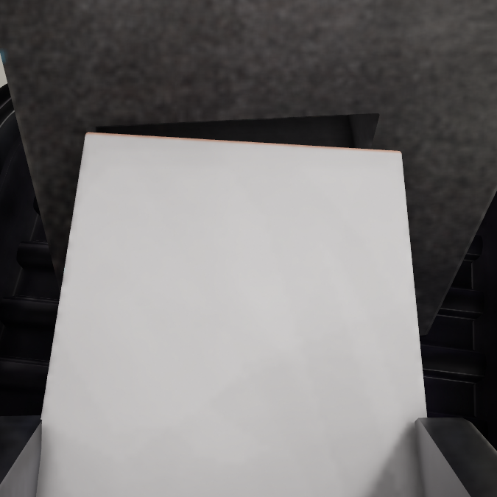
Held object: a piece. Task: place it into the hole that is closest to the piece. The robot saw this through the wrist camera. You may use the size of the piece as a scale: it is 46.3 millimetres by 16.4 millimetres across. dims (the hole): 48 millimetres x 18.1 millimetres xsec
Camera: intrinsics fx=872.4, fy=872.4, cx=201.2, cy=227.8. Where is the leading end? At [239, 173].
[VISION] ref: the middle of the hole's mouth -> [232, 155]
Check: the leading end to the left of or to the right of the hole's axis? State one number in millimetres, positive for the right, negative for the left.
0.9
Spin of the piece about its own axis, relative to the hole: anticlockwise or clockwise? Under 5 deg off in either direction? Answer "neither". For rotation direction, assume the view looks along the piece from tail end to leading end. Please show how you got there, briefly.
Across its leading end, its midline runs from [89, 164] to [389, 182]
Matched to the hole, that would run from [89, 166] to [390, 180]
So it's rolled about 1° clockwise
=> neither
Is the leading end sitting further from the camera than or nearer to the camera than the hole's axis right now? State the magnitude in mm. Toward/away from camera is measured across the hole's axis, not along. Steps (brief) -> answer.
Leading end at [239, 173], hole at [232, 155]
Gap along the axis ≈ 11.9 mm
Pushed straight in, it lands at [232, 115]
Its miss has a component of 39.2 px nearer to the camera
Scale that way ≈ 3.88 px/mm
Offset = 39.2 / 3.88 = 10.1 mm
=> nearer, 10.1 mm
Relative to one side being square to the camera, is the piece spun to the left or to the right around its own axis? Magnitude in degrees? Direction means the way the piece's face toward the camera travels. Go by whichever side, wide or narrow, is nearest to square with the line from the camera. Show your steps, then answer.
Across its leading end, its midline runs from [89, 164] to [389, 182]
Square to the camera, that would run from [90, 169] to [391, 177]
So it's rolled about 3° to the right
=> right, 3 deg
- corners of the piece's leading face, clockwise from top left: [85, 130], [402, 149], [379, 212], [93, 195]
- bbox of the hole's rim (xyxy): [85, 113, 380, 193]
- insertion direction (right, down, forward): [-0.07, -0.83, 0.56]
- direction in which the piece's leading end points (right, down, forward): [0.05, -0.84, 0.55]
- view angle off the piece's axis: 53 deg
